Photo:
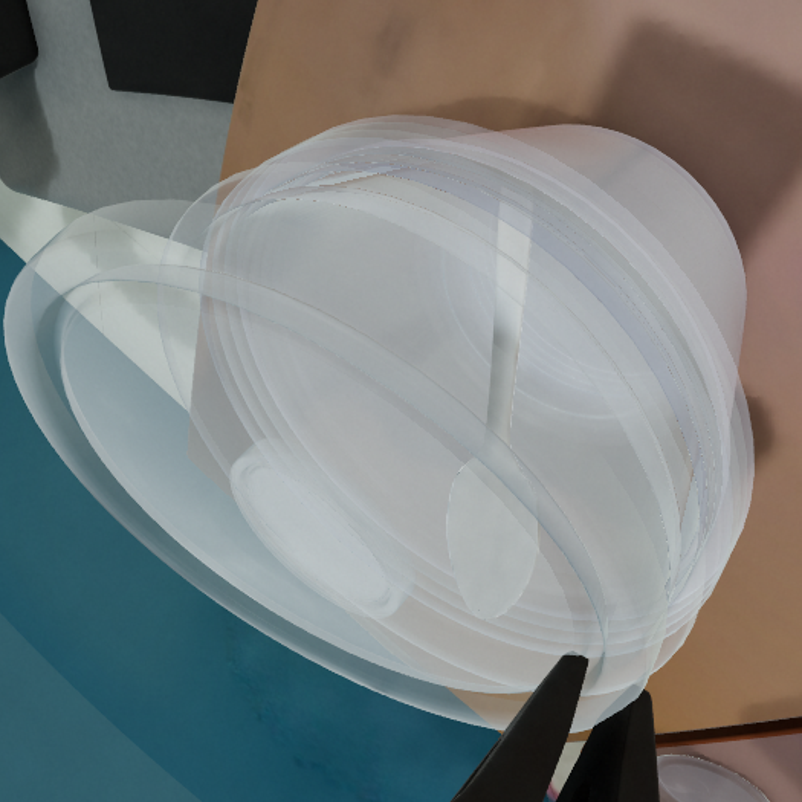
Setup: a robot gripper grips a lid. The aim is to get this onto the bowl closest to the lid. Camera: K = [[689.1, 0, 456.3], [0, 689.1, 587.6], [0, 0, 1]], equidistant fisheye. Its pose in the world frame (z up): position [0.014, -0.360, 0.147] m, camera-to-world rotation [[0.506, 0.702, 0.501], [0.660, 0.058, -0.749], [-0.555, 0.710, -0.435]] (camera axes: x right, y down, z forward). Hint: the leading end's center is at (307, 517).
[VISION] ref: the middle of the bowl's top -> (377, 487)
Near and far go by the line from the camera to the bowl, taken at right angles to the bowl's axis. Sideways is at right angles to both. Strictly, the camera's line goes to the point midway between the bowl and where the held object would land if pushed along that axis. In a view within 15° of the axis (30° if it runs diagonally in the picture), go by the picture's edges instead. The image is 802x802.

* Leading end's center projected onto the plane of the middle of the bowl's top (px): (360, 462)
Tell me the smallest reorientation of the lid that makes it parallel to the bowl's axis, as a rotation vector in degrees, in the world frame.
[3, -9, 0]
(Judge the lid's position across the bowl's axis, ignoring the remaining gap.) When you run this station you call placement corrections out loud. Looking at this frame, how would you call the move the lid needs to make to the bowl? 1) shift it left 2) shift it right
2
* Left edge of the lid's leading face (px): (32, 322)
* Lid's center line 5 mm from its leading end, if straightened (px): (287, 537)
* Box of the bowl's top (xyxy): [154, 175, 693, 696]
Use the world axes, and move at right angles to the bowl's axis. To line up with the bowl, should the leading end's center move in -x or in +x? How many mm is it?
5.7 mm +x
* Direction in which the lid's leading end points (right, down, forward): [0.43, -0.81, 0.40]
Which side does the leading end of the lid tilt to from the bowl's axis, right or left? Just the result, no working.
Left
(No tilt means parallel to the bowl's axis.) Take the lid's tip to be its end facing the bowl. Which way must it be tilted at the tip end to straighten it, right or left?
right
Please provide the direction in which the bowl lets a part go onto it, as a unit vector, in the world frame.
[0.00, 0.00, -1.00]
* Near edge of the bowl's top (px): (565, 315)
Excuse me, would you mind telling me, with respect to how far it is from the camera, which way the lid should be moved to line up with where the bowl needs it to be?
Farther from the camera
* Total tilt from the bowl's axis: 9°
